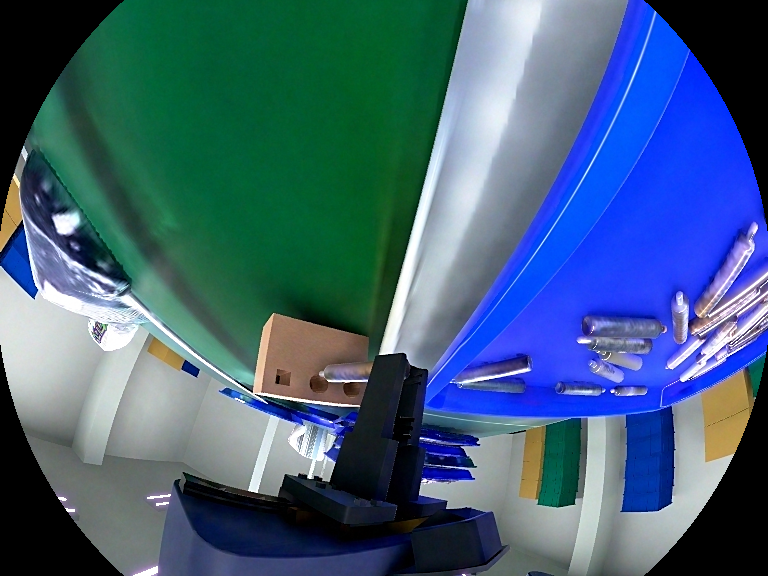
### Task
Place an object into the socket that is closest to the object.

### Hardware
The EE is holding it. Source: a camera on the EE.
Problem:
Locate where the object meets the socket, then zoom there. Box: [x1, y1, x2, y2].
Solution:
[270, 320, 370, 420]
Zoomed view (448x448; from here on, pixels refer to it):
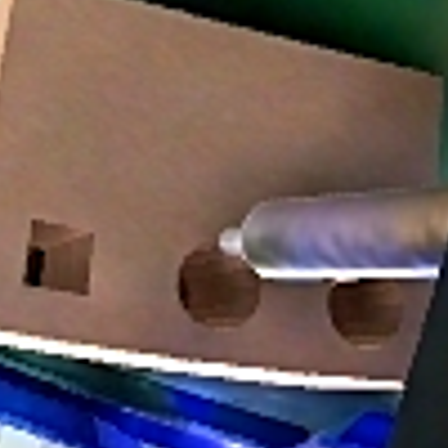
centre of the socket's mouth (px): (219, 285)
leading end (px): (227, 241)
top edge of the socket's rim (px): (209, 241)
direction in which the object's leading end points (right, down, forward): [-0.77, 0.25, 0.59]
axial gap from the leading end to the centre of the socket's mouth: 0.5 mm

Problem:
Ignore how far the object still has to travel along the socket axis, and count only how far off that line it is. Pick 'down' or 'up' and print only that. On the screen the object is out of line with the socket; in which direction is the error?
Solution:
up

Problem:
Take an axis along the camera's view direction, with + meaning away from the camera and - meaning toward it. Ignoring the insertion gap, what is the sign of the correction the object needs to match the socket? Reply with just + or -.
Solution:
-

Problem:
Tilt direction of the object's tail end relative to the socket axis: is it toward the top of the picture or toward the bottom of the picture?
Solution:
down

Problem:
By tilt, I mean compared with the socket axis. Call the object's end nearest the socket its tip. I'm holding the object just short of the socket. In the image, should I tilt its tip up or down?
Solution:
Down

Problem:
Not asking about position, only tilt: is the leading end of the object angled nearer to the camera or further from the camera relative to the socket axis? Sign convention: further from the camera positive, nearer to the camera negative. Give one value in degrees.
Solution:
-14.4

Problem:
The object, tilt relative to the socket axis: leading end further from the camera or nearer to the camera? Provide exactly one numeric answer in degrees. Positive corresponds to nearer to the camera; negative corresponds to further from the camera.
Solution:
14.4
